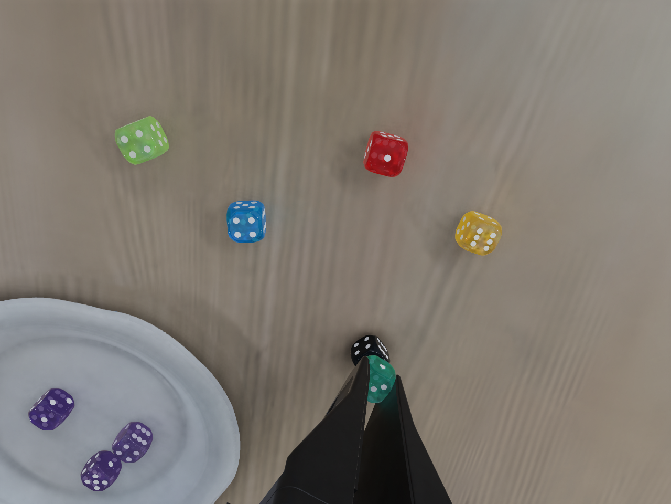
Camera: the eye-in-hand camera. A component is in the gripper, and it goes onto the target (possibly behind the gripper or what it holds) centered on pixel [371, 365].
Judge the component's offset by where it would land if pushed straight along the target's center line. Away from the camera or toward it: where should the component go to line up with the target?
Away from it
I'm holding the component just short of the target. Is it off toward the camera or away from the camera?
It's off toward the camera.
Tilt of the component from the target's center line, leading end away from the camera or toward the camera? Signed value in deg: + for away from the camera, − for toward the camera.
5
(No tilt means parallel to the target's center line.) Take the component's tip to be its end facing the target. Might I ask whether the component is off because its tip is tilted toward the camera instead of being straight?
No
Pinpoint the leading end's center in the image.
(373, 369)
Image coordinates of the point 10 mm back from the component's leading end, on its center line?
(373, 383)
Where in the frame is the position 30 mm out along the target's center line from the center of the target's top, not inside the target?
(378, 412)
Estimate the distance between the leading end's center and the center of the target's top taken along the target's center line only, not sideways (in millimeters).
9 mm
